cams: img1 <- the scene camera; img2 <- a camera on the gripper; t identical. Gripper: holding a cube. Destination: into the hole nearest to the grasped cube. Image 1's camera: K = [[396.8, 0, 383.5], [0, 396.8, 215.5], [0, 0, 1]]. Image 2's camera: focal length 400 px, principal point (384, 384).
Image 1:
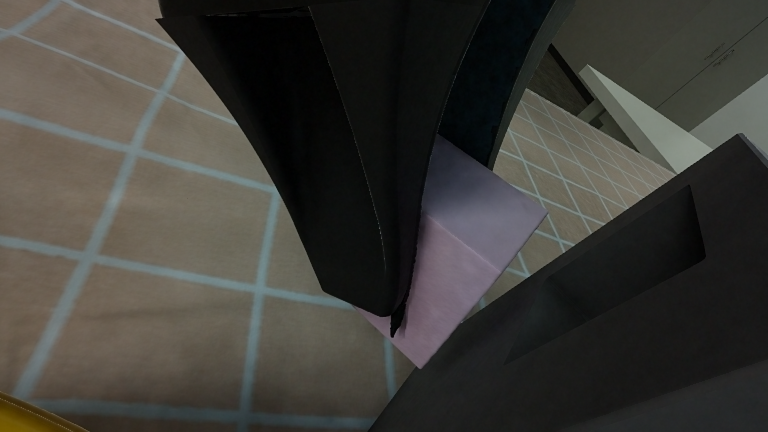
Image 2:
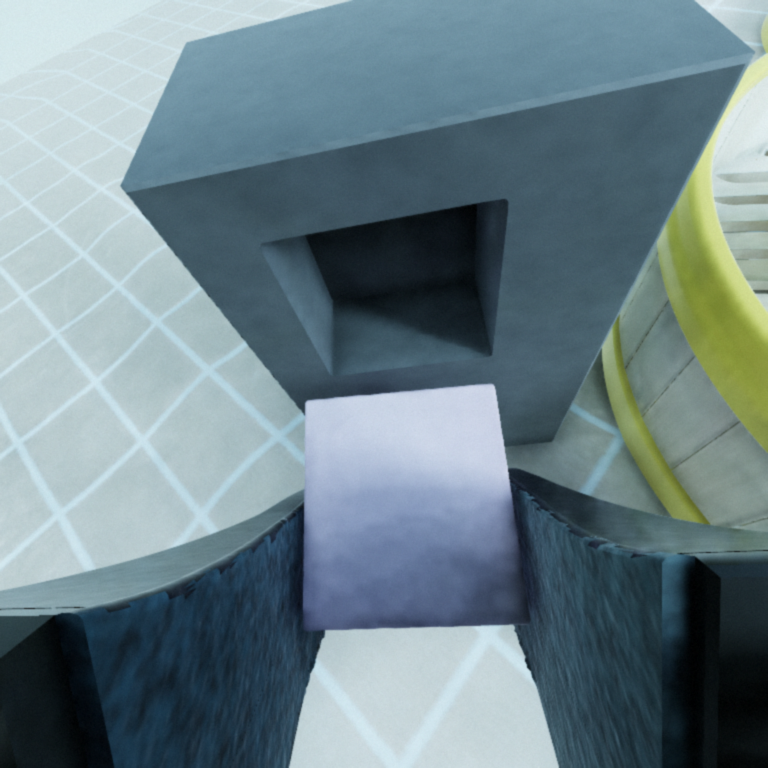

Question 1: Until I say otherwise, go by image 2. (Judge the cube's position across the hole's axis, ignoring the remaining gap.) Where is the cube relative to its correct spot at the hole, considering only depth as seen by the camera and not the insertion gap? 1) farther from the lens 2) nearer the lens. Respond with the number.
1
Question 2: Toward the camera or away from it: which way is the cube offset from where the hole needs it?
Away
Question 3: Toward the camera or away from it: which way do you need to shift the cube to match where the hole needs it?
Toward
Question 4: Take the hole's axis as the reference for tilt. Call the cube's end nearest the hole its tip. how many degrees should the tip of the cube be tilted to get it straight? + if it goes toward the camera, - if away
-10.2°
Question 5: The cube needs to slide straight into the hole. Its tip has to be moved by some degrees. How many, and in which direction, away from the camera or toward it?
10.2 degrees, away from the camera.
